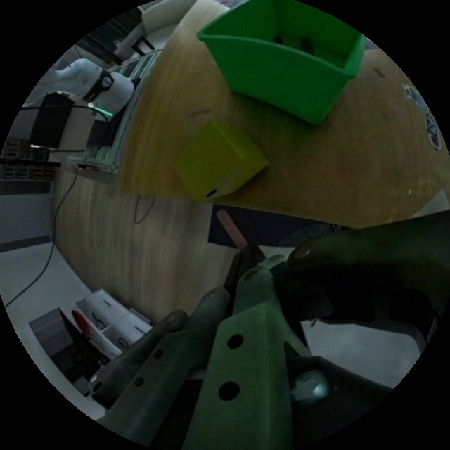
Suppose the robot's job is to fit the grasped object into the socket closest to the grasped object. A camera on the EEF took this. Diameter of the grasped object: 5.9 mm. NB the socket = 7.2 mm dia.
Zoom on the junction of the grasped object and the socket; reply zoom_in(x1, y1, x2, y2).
zoom_in(180, 160, 280, 260)
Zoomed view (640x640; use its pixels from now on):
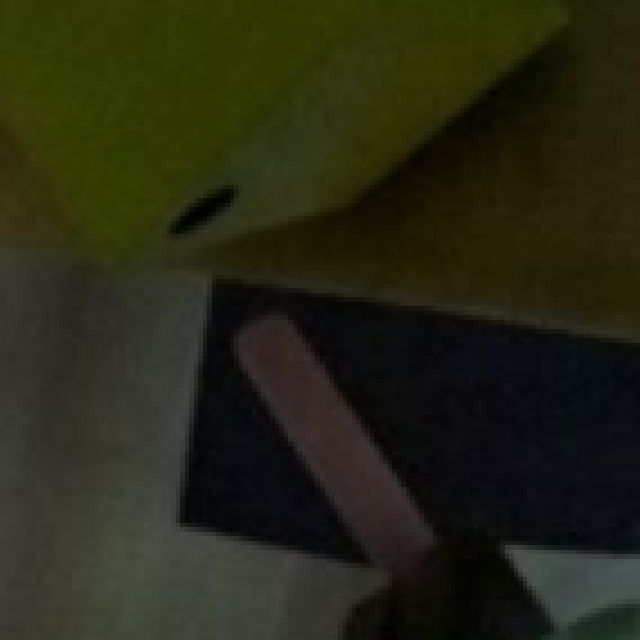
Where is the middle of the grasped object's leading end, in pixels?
(254, 323)
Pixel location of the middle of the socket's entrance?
(203, 211)
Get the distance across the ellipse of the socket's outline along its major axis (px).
76
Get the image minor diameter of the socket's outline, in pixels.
20
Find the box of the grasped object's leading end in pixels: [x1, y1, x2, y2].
[228, 305, 280, 341]
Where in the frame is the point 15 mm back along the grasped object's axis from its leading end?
(343, 458)
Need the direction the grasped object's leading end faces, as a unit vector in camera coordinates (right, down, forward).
[-0.55, -0.83, 0.07]
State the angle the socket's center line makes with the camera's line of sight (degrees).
75
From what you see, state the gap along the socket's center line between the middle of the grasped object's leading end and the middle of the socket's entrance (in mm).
11.6
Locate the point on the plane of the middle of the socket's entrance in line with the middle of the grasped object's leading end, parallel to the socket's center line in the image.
(186, 223)
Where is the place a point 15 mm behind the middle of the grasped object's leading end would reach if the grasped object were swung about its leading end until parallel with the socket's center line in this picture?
(344, 457)
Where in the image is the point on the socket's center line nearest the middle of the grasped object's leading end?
(271, 311)
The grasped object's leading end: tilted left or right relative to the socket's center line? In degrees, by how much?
0°
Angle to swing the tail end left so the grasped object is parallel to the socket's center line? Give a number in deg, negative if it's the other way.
0
